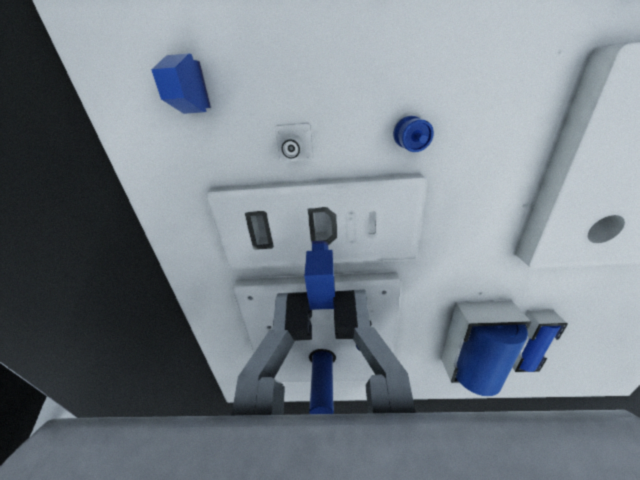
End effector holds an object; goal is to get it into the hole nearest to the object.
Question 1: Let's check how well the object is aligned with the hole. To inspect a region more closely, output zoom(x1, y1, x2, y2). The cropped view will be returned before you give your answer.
zoom(240, 190, 380, 330)
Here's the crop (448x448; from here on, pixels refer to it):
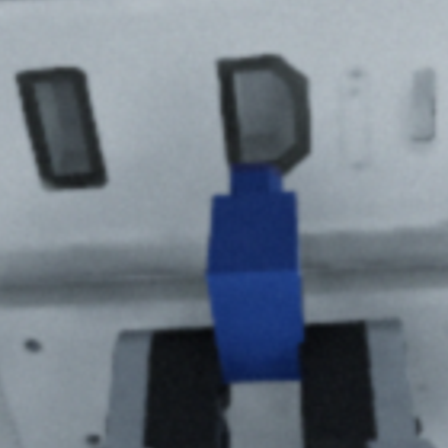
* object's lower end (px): (260, 205)
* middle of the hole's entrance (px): (265, 118)
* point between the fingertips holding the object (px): (261, 331)
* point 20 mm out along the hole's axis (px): (263, 177)
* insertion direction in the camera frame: [0.02, -0.50, 0.87]
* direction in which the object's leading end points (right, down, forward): [0.01, -0.58, 0.81]
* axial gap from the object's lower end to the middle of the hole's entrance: 19 mm
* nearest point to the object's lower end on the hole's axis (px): (264, 172)
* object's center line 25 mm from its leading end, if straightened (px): (256, 307)
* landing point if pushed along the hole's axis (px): (262, 148)
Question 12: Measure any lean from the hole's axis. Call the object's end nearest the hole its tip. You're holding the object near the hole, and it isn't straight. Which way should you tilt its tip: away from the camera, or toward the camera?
away
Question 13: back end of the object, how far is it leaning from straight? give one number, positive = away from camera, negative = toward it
+6°
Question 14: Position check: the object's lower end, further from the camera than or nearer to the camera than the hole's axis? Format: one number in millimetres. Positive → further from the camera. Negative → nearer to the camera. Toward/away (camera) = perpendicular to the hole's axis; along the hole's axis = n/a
6
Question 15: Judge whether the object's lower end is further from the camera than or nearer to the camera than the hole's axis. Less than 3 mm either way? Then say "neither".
further
